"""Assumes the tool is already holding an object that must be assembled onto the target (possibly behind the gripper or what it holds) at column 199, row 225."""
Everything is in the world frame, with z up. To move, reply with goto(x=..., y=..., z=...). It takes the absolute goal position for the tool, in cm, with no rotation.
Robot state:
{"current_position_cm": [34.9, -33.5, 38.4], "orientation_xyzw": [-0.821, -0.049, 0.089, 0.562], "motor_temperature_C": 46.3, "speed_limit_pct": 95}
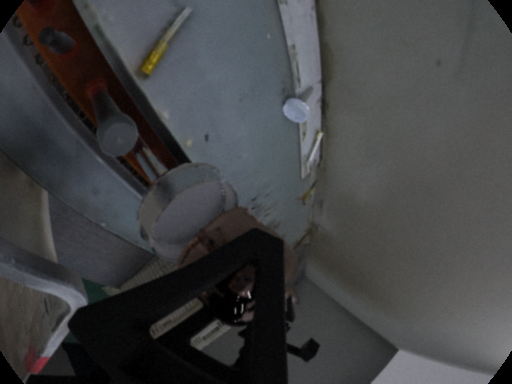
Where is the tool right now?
[34.9, -33.5, 38.4]
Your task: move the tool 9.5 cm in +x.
goto(x=44.4, y=-33.5, z=38.4)
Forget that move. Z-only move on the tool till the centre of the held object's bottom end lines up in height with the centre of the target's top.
goto(x=34.9, y=-33.5, z=37.8)
